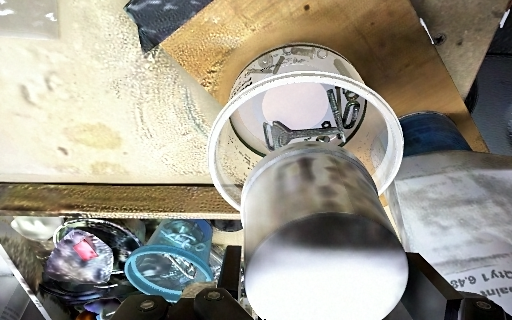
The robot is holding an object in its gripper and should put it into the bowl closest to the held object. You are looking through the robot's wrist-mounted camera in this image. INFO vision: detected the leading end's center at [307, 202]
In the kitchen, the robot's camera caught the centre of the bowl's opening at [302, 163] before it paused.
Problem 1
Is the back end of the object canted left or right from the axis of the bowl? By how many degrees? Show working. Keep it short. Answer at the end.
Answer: Leading end at [307, 202]
50 mm back along its center line: [323, 266]
If it were straight, that would be at [317, 289]
The difference has a component of 7.9 px right
At about 2.41 px/mm, that's 7.9 / 2.41 = 3.3 mm
Its back end leans asin(3.3 / 50) = 4° that way, so its leading end points left
Answer: Right, 4 deg
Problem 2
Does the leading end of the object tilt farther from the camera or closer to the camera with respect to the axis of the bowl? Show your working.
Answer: If it were straight, the object would be seen about 48° from end-on
It's seen about 32° from end-on
Its back end leans 48 - 32 = 16° closer to the camera, so its leading end points farther from the camera
Answer: Farther
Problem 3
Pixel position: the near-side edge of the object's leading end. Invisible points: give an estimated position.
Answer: [298, 141]
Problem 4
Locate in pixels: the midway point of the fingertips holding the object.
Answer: [317, 263]
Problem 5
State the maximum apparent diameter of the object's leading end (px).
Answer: 134 px
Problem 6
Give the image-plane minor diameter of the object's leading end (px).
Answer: 114 px
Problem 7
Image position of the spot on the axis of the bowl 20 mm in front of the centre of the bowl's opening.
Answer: [305, 187]
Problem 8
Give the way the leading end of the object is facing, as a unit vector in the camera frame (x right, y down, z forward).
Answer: [-0.01, -0.42, 0.91]
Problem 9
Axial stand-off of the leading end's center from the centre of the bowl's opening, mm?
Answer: 31.6 mm
